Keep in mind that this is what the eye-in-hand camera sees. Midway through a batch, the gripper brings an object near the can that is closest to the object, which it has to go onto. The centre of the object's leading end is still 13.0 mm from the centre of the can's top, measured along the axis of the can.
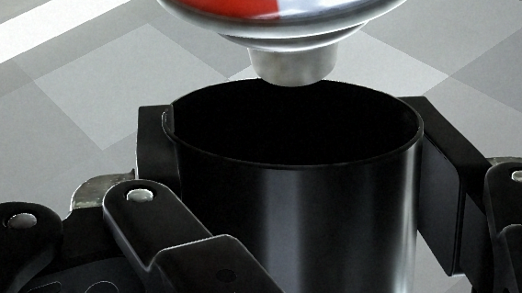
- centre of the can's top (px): (294, 62)
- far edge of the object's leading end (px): (283, 76)
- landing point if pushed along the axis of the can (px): (284, 64)
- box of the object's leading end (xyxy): [161, 76, 422, 166]

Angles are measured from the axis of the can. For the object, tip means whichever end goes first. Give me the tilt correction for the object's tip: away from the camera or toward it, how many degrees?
Toward the camera, 21°
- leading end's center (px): (289, 114)
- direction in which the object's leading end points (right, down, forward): [-0.03, -0.97, -0.23]

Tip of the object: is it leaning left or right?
Right.
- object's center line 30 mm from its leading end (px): (288, 245)

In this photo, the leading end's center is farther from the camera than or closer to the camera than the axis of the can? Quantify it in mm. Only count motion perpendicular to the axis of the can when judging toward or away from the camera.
closer, 0.3 mm
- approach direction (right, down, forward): [-0.16, -0.82, -0.55]

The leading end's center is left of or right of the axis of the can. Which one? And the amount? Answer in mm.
left, 2.0 mm

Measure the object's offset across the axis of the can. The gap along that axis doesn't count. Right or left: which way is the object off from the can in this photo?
It's off to the left.
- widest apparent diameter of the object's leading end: 261 px
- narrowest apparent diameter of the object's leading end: 90 px
